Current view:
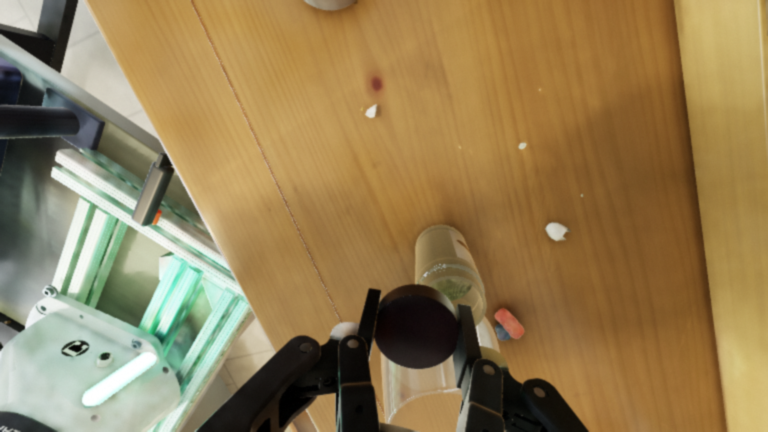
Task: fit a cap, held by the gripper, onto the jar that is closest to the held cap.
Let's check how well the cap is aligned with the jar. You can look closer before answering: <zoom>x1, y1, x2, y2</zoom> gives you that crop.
<zoom>340, 200, 540, 400</zoom>
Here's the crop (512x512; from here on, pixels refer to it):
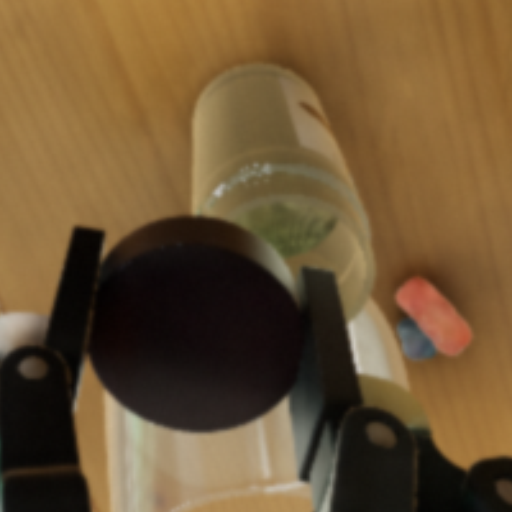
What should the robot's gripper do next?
Move the cap 20.5 mm right. Then slide it straight on.
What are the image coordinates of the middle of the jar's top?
x=285, y=272
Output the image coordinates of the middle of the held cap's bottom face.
x=193, y=307
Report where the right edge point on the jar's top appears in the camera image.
x=375, y=267
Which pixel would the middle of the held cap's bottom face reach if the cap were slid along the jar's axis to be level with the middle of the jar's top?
x=193, y=280
